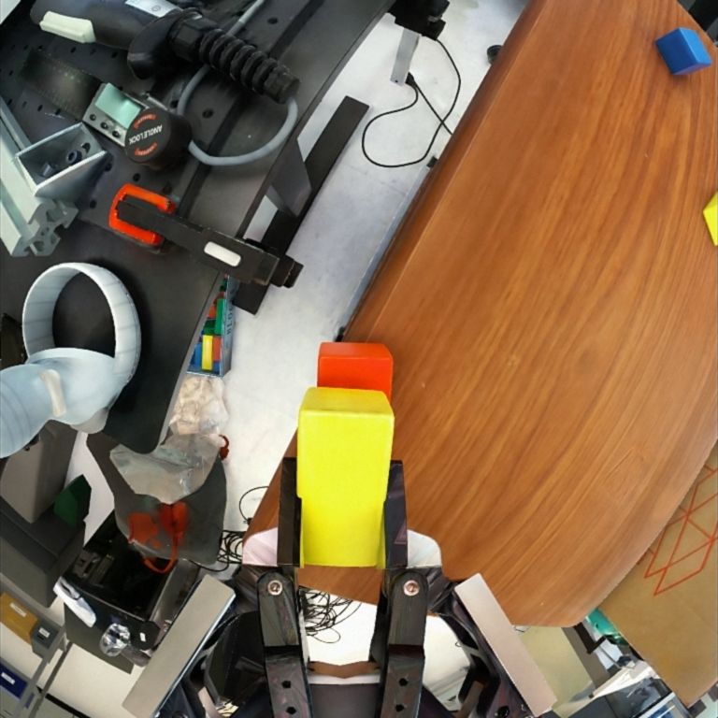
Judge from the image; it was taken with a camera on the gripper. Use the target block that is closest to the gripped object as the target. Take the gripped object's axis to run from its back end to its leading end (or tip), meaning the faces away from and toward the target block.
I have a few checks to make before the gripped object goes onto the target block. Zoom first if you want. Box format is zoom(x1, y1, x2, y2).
zoom(170, 330, 470, 630)
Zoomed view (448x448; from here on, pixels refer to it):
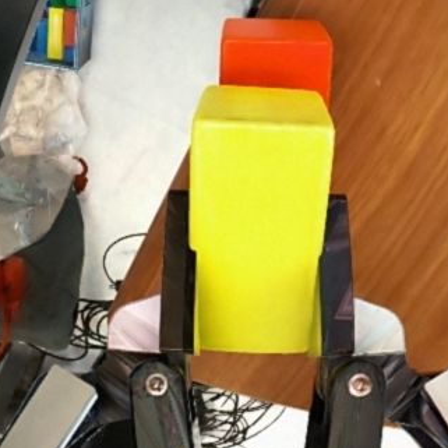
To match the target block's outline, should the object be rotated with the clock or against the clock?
against
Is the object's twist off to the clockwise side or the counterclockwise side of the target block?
clockwise
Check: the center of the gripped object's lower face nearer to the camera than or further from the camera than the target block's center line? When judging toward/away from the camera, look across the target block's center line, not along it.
further
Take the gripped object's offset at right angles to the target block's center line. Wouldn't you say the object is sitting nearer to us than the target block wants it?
No
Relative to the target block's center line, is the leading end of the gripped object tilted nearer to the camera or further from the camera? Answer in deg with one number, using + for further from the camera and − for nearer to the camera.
4
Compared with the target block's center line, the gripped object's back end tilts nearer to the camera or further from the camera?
nearer
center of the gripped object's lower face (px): (255, 195)
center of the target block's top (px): (272, 146)
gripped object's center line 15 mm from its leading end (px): (256, 222)
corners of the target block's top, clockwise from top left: (218, 37), (334, 40), (318, 237), (218, 237)
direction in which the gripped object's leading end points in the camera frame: [-0.05, -0.16, 0.98]
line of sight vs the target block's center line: 25°
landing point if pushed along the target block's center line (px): (255, 180)
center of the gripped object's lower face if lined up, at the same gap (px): (273, 160)
